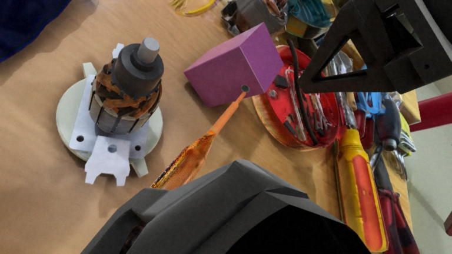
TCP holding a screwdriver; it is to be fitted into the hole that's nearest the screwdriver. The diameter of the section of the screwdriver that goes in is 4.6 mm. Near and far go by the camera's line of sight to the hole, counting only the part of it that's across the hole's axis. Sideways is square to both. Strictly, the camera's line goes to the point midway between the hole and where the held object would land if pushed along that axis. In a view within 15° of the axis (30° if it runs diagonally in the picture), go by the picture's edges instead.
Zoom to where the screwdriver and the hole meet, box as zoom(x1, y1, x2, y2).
zoom(190, 60, 290, 160)
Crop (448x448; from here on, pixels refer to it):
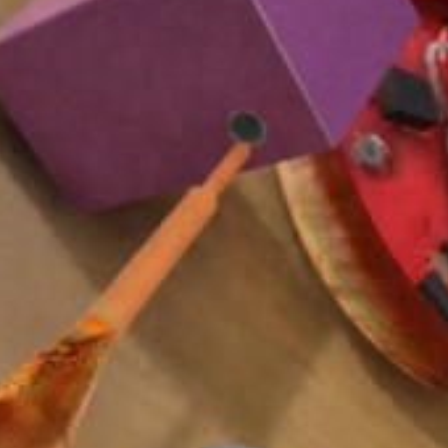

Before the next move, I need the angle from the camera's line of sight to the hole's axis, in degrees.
43°

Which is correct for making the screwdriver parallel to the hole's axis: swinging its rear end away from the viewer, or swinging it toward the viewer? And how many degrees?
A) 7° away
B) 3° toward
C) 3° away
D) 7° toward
C

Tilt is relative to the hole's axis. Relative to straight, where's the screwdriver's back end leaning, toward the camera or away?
It's leaning toward the camera.

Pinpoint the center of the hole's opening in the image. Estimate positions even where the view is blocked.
(246,127)

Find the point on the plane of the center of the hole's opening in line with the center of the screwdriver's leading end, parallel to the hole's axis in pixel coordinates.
(254,135)

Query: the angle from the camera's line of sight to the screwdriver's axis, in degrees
40°

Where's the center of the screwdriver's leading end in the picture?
(247,143)

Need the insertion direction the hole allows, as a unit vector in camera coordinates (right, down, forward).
[0.47, -0.64, 0.60]

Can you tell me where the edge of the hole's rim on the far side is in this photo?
(238,139)

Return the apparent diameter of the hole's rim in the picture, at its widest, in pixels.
38 px

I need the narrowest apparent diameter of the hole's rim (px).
29 px

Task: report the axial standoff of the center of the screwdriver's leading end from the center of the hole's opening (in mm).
2 mm

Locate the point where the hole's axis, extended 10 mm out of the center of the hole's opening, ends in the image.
(216,166)

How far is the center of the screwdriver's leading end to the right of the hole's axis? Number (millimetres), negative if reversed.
2

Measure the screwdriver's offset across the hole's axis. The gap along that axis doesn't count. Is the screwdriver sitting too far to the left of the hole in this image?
No
